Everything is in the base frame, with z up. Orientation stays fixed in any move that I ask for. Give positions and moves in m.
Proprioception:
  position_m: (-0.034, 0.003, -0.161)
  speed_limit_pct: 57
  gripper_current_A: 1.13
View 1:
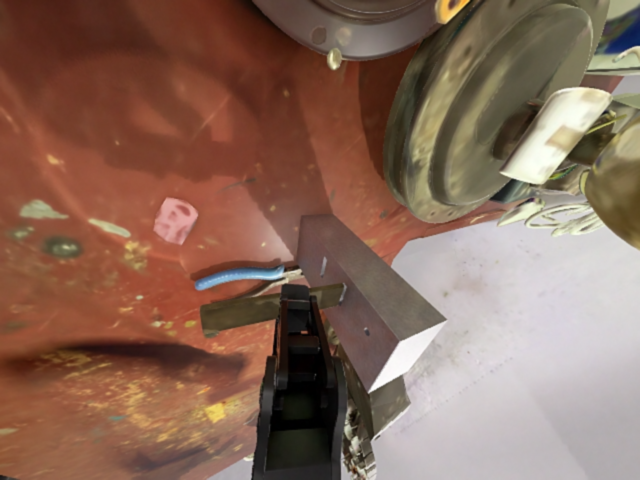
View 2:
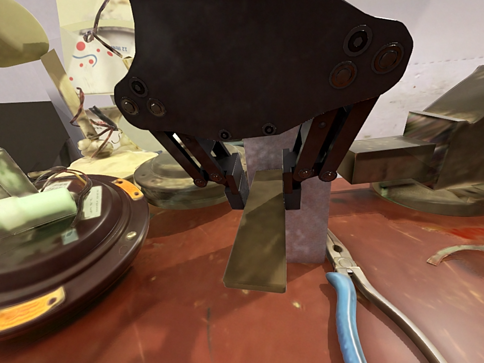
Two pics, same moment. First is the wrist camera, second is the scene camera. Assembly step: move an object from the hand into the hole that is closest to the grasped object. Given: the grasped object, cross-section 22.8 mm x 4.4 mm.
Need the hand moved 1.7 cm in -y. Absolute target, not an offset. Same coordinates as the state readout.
(-0.034, -0.014, -0.161)
